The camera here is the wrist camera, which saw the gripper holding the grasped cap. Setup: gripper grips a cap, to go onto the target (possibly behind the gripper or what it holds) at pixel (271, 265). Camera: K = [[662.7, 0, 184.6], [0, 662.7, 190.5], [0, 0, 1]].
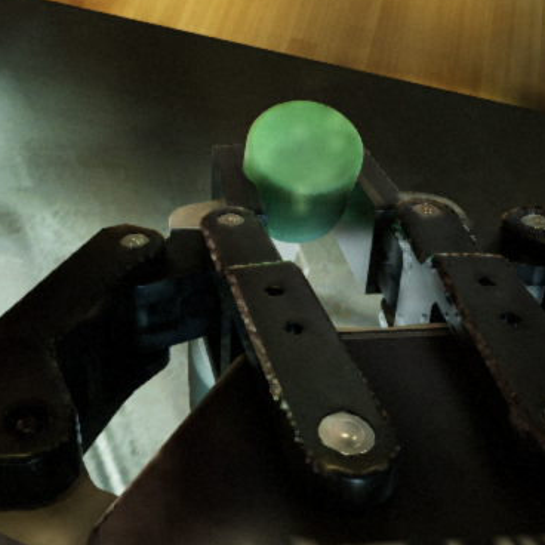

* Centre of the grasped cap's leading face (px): [291, 198]
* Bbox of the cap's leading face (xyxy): [240, 156, 342, 243]
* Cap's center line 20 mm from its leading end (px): [304, 150]
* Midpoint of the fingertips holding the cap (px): [283, 179]
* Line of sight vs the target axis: 26°
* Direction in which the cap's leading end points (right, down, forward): [0.00, 0.52, 0.85]
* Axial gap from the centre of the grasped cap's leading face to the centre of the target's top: 30 mm
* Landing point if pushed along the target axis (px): [277, 252]
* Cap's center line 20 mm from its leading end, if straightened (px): [303, 151]
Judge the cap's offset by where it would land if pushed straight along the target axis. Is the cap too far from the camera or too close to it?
Too far from the camera, by 4 mm.
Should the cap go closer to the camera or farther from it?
Closer
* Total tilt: 1°
